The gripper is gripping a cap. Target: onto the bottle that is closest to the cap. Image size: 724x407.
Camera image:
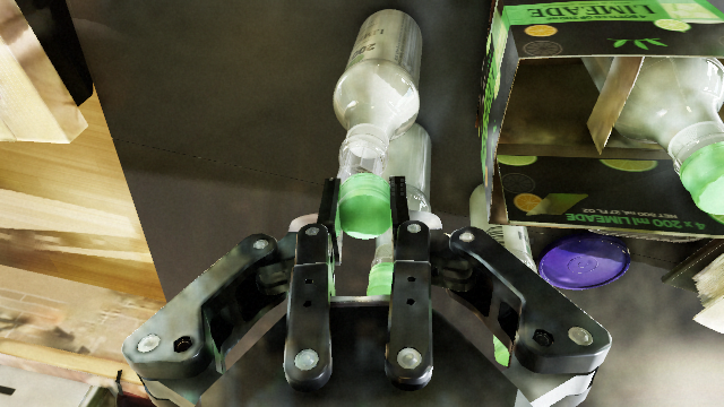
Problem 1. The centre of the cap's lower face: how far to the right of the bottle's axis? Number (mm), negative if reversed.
+4.6

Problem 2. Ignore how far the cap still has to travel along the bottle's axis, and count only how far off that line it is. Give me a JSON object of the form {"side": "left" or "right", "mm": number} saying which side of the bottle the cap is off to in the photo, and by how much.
{"side": "right", "mm": 4.6}

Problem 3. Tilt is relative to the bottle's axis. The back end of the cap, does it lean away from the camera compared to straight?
No

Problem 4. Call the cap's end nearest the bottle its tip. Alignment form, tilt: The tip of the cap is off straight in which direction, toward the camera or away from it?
The tip is off straight by 9° away from the camera.

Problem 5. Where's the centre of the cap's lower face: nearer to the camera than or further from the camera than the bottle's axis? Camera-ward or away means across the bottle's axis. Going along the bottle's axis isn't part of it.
Further

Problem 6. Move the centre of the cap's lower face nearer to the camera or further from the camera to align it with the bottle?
Nearer

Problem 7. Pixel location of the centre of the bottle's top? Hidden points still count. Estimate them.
[358, 180]

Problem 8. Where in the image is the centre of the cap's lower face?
[365, 194]

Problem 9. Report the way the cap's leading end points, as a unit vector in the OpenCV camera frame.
[0.01, -0.60, 0.80]

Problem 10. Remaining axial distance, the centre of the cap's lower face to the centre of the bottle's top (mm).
3.6 mm

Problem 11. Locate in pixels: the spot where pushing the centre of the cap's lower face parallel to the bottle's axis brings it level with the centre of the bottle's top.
[366, 189]

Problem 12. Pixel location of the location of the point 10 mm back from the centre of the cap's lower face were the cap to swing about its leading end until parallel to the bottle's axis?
[362, 209]
